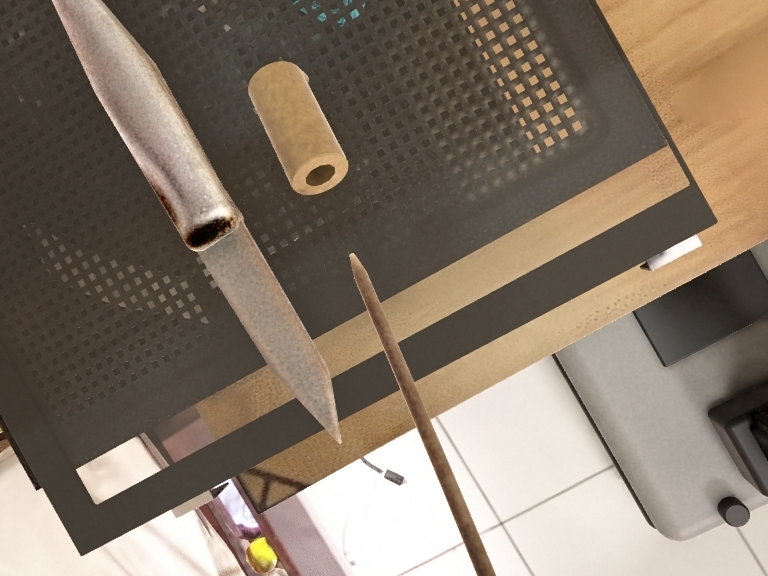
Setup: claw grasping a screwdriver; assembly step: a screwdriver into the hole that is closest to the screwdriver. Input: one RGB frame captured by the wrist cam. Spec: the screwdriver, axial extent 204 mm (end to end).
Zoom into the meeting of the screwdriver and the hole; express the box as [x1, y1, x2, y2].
[240, 130, 450, 340]
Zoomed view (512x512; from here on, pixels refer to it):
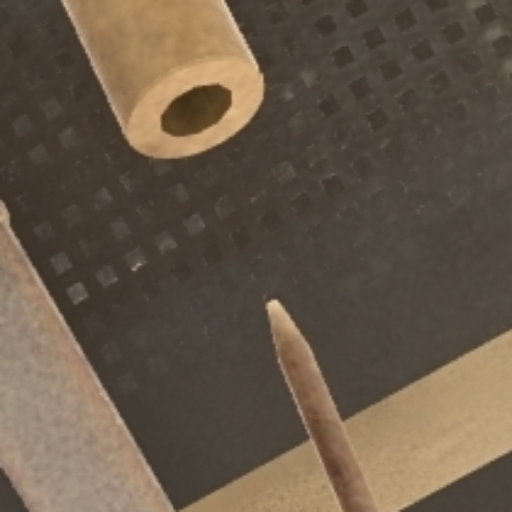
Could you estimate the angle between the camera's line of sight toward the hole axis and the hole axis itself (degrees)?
57 deg
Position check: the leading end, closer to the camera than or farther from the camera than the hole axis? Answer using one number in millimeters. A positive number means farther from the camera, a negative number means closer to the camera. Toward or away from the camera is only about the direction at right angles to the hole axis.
7.6
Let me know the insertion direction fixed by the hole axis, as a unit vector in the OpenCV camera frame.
[-0.41, -0.83, 0.37]
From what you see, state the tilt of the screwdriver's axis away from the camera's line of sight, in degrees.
55 deg
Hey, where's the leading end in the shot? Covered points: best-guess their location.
(272, 304)
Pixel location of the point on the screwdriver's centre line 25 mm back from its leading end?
(340, 466)
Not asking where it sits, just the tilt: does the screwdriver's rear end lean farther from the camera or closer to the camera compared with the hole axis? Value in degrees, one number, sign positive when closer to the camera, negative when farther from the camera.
9
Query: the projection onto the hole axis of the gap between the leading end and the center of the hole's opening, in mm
25.6 mm
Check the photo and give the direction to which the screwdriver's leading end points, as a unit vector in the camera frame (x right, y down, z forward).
[-0.34, -0.79, 0.51]
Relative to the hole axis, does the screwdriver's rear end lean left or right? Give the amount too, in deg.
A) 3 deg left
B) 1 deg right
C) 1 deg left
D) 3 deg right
A
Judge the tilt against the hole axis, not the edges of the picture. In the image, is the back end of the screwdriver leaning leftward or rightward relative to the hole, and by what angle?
Leftward, 3°
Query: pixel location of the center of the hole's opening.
(196, 110)
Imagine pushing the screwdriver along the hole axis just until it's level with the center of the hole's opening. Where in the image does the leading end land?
(196, 146)
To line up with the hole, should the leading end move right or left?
right
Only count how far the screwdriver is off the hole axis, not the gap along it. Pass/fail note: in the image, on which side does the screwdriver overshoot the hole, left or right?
Left
